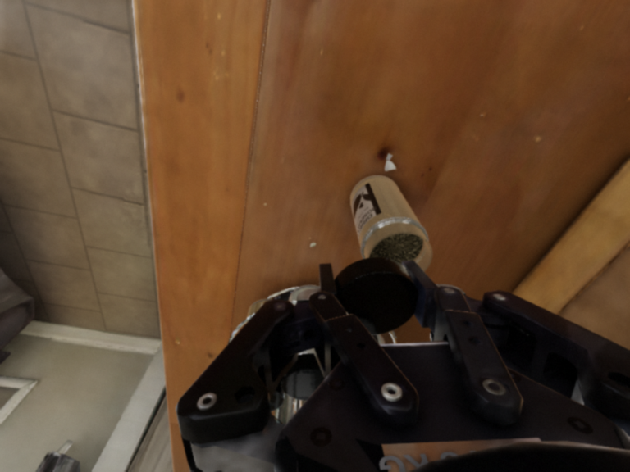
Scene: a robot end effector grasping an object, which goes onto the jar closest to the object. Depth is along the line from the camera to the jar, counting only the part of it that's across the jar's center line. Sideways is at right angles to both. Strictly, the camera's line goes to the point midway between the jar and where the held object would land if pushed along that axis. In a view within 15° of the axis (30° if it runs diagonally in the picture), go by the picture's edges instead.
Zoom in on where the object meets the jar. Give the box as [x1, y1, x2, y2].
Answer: [260, 200, 470, 410]
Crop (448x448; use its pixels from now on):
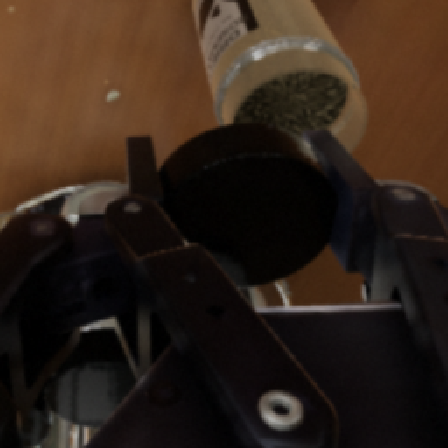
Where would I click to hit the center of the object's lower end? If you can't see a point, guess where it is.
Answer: [236, 192]
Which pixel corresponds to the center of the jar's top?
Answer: [297, 127]
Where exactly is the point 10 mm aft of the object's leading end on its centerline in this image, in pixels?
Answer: [245, 220]
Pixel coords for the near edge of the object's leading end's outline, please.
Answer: [213, 127]
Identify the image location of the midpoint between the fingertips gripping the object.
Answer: [225, 163]
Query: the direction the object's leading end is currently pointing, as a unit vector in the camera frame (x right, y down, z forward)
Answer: [-0.05, -0.51, 0.86]
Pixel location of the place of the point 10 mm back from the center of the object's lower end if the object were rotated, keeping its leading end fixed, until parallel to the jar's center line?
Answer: [243, 221]
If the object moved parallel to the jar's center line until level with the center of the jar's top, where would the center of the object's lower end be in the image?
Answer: [224, 141]
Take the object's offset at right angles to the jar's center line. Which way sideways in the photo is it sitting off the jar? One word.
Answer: left
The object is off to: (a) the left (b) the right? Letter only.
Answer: a
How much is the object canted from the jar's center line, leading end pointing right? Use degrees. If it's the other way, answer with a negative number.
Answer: -3
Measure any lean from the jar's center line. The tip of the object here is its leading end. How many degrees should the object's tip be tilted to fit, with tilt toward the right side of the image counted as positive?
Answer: 3°
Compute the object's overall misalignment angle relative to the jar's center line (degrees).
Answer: 4
